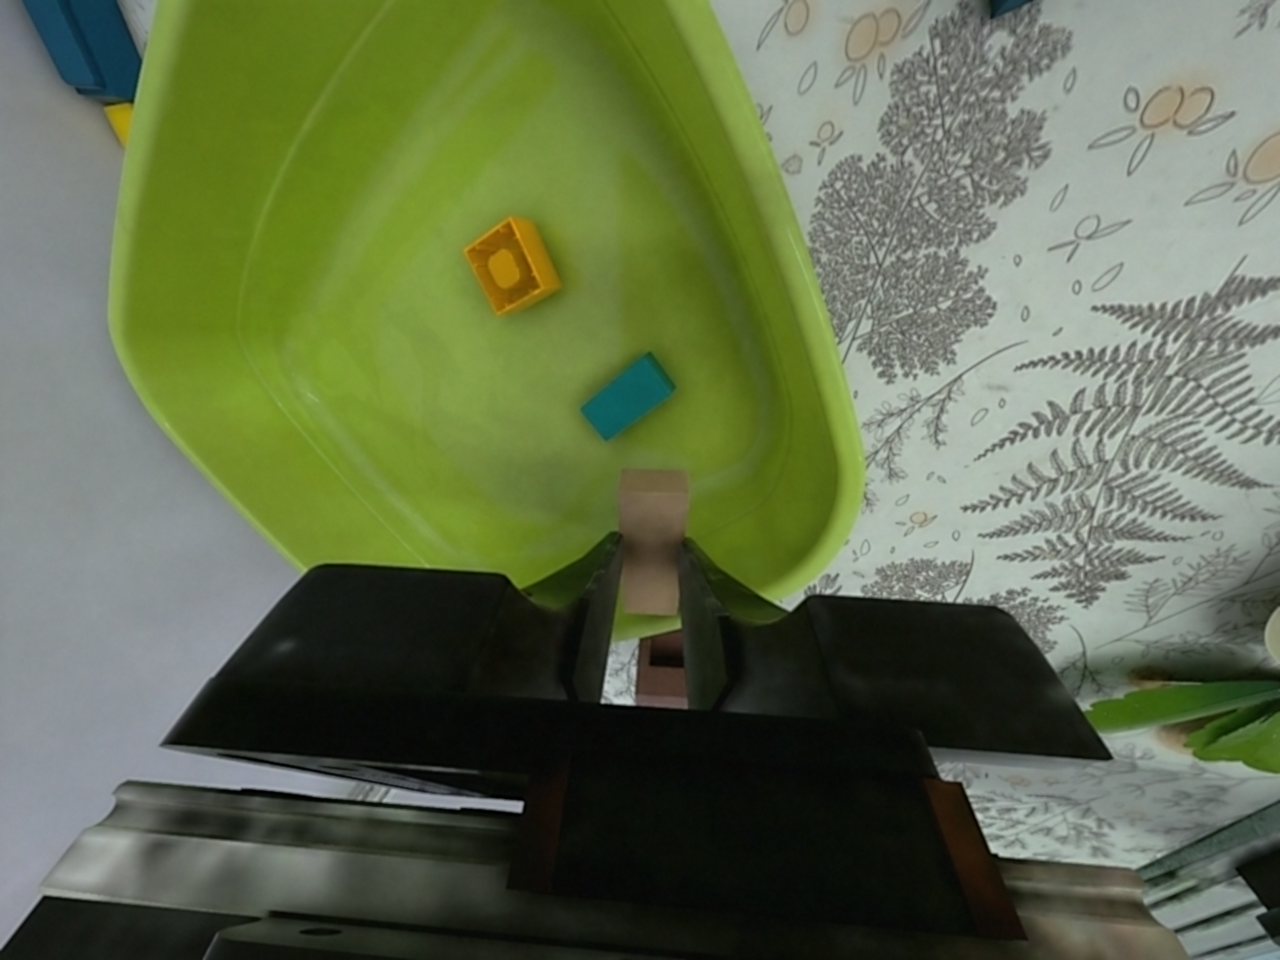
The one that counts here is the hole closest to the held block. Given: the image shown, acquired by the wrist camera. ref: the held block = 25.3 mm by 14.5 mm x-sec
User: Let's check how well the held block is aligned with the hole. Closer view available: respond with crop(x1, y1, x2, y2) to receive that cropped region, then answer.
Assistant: crop(490, 420, 790, 720)
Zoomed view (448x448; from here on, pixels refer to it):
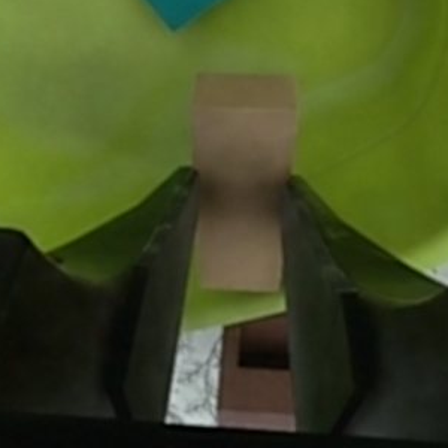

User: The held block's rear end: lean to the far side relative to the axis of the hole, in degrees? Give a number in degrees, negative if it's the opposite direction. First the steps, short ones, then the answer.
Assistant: Leading end at [239, 270]
50 mm back along its center line: [242, 162]
If it were straight, that would be at [235, 179]
The difference has a component of 17.6 px to the far side
At about 3.05 px/mm, that's 17.6 / 3.05 = 5.8 mm
Its rear end leans asin(5.8 / 50) = 7° that way, so its leading end points to the near side
Final answer: 7

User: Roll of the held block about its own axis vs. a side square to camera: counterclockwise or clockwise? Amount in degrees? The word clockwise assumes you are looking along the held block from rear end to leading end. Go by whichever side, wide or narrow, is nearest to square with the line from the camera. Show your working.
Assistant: Across its leading end, its midline runs from [200, 269] to [278, 272]
Square to the camera, that would run from [200, 269] to [278, 272]
So it's rolled about 0°
Final answer: 0°

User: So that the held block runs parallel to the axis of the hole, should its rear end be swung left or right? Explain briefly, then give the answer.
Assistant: Leading end at [239, 270]
50 mm back along its center line: [242, 162]
If it were straight, that would be at [235, 179]
The difference has a component of 6.3 px right
At about 3.77 px/mm, that's 6.3 / 3.77 = 1.7 mm
Its rear end leans asin(1.7 / 50) = 2° that way, so its leading end points left
Final answer: Left

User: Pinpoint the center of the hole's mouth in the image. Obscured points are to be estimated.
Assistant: [269, 348]

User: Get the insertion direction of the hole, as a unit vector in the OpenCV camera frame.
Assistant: [0.04, 0.71, 0.71]

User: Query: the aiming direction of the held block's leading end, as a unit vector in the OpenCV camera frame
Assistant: [0.00, 0.78, 0.62]

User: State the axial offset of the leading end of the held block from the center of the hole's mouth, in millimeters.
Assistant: 71.0

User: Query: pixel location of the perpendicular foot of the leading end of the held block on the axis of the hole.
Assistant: [273, 265]

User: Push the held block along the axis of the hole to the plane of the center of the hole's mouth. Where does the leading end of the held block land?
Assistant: [242, 352]
